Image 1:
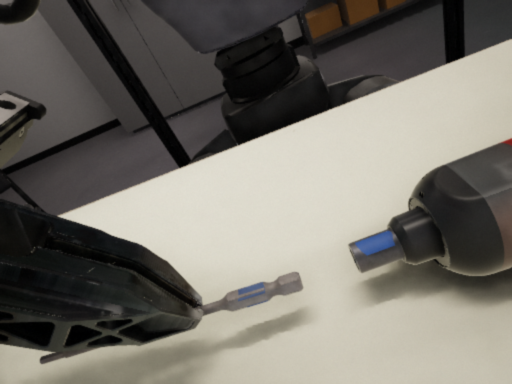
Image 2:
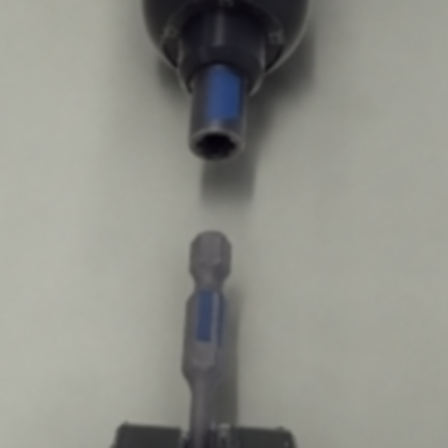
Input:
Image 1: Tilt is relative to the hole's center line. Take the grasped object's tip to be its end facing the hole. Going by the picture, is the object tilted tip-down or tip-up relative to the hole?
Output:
tip-down
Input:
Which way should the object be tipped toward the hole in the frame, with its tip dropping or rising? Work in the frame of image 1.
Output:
rising
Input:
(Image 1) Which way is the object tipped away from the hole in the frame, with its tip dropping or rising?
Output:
dropping
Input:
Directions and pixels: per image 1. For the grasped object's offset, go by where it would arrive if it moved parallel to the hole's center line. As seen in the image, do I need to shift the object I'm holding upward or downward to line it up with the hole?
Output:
upward
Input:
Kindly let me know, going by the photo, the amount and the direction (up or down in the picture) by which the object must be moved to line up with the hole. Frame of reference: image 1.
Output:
Up, 1 mm
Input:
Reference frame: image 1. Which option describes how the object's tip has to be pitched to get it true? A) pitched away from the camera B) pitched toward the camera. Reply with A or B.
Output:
B
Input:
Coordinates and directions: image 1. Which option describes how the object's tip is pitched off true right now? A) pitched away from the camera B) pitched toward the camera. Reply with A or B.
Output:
A
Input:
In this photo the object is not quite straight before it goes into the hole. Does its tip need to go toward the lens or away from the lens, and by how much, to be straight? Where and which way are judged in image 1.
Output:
Toward the lens, 4°
